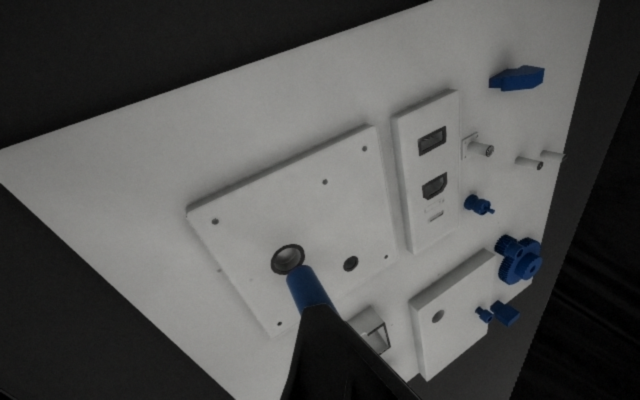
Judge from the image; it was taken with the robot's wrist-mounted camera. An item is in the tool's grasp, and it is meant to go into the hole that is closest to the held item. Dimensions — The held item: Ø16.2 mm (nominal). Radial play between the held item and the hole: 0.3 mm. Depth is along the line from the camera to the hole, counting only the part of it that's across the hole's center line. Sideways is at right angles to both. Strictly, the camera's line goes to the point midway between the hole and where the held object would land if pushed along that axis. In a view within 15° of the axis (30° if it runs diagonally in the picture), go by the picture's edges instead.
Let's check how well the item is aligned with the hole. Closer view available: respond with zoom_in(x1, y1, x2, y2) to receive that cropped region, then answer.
zoom_in(230, 220, 330, 320)
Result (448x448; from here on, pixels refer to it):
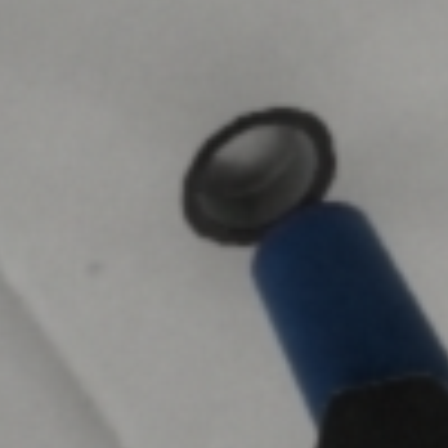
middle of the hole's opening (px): [260, 179]
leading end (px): [312, 252]
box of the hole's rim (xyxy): [198, 124, 319, 232]
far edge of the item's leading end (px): [335, 292]
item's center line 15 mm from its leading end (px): [356, 338]
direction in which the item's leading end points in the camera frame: [-0.39, -0.40, 0.83]
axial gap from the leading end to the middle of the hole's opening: 17 mm
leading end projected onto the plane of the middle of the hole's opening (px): [267, 176]
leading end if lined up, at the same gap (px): [305, 256]

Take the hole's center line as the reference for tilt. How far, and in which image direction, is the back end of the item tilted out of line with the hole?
3° to the left

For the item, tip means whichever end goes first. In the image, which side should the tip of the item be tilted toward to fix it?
Left

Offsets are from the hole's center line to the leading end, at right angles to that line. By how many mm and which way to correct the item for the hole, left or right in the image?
1 mm left

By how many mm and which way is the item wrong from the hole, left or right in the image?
1 mm right
